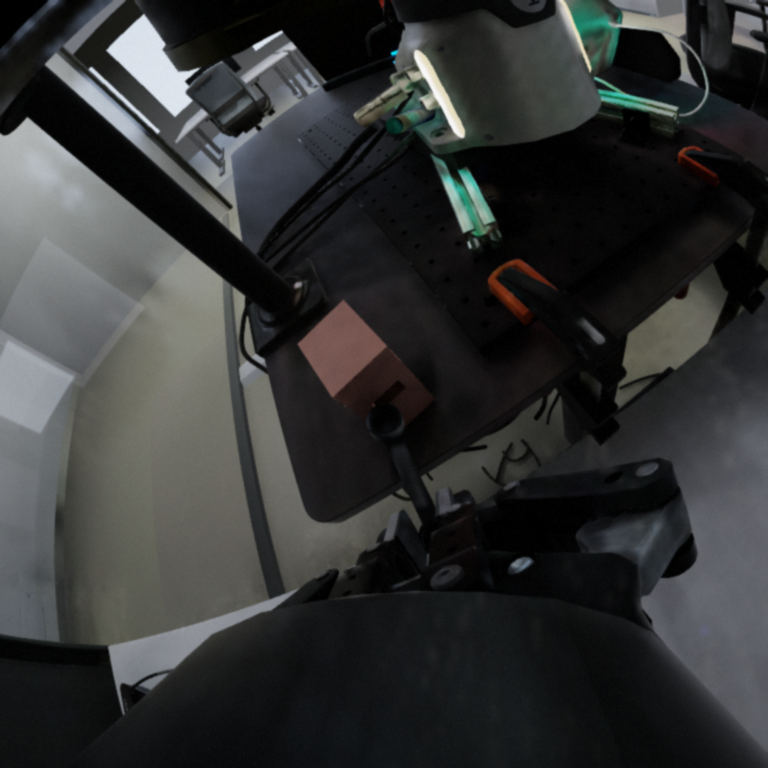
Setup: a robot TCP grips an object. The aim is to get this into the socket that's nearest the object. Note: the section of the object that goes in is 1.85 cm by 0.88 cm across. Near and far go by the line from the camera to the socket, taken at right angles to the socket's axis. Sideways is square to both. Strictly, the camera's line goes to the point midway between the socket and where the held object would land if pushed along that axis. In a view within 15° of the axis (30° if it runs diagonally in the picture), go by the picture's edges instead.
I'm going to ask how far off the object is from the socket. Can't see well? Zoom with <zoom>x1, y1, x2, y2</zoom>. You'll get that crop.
<zoom>300, 370, 470, 540</zoom>
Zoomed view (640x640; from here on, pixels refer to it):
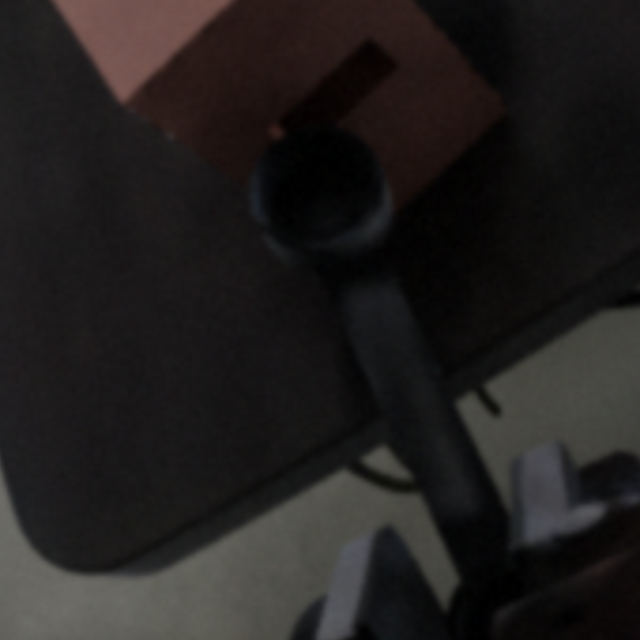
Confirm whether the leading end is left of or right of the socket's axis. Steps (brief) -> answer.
Leading end at (295, 145), socket at (334, 98)
Gap along the axis ≈ 8.0 mm
Pushed straight in, it lands at (268, 109)
Its miss has a component of 59.2 px left
Scale that way ≈ 6.85 px/mm
Offset = 59.2 / 6.85 = 8.6 mm
Final answer: left
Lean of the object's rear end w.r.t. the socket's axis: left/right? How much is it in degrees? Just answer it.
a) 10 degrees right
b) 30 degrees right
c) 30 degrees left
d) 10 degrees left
d
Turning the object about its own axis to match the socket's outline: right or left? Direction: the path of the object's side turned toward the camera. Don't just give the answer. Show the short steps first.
Across its leading end, its midline runs from (263, 160) to (327, 130)
Matched to the socket, that would run from (267, 164) to (324, 126)
So it's rolled about 17° right
Final answer: left
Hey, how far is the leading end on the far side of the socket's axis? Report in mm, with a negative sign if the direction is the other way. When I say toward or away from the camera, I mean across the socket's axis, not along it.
-8.1
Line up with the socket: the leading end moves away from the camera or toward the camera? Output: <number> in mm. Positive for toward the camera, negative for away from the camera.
-8.1
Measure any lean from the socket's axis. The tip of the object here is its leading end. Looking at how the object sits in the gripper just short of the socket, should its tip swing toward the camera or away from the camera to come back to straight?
Its tip should swing 4° away from the camera.
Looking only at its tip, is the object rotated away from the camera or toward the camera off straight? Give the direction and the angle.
Toward the camera, 4°
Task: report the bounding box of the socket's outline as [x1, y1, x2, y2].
[267, 36, 399, 156]
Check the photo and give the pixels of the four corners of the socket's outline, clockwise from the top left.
(267, 131), (369, 36), (399, 65), (301, 156)
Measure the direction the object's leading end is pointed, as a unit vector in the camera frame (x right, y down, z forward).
[-0.38, -0.75, 0.54]
